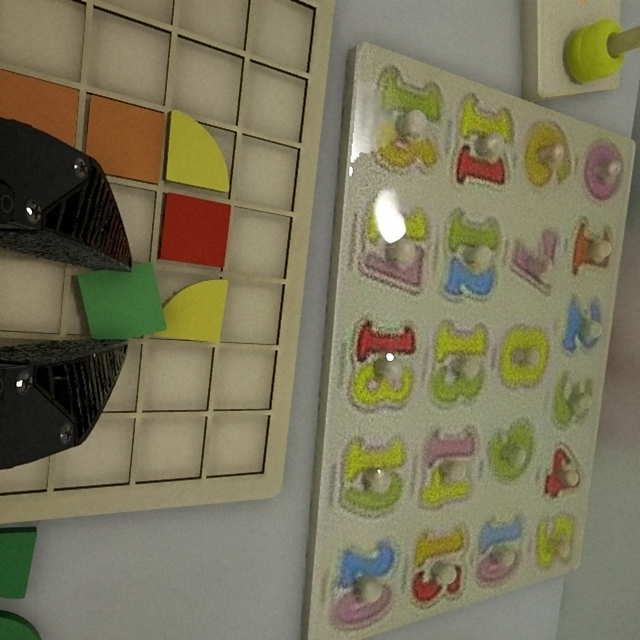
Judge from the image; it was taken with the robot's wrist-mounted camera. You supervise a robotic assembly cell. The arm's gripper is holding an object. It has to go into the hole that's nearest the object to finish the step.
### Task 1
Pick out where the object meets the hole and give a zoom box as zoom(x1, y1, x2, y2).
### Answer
zoom(30, 200, 200, 370)
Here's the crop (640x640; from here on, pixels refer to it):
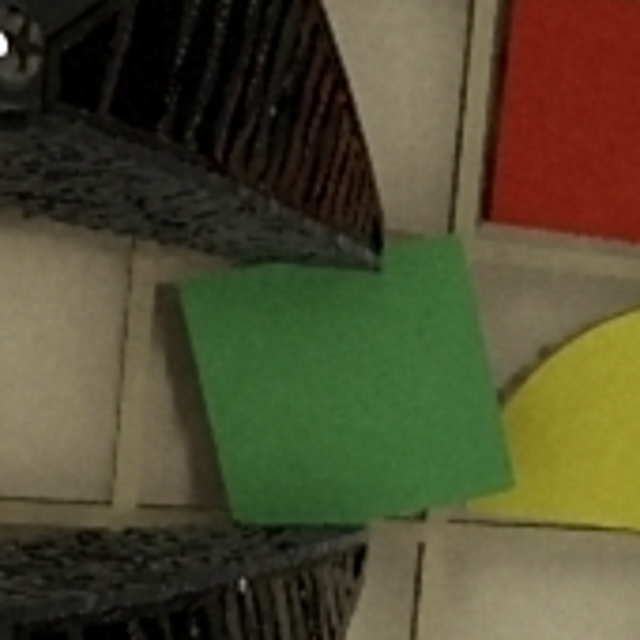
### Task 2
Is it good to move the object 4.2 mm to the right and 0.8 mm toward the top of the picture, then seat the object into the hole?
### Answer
Not yet. That move goes the wrong way. Tilt the object's back end 4.4° to the right and 6.3° toward the bottom of the picture, pivoting on its leading end. Roll it 16.6° clockwise, as seen from its back end. Move the object 4.2 mm to the left and 0.8 mm toward the top of the picture. Then push it straight in.
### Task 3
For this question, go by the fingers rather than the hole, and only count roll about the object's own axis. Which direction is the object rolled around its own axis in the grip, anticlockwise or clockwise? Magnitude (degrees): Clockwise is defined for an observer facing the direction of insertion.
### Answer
15.0° anticlockwise
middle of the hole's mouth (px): [298, 378]
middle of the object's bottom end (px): [349, 388]
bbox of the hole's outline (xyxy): [133, 222, 453, 523]
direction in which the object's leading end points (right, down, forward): [-0.42, -0.02, 0.91]
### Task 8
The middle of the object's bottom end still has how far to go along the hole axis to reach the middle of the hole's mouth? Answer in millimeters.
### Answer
Unclear when looking along the axis: probably 1 to 23 mm. A side view would help.
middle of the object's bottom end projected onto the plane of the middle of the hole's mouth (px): [342, 384]
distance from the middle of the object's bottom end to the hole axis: 4.2 mm
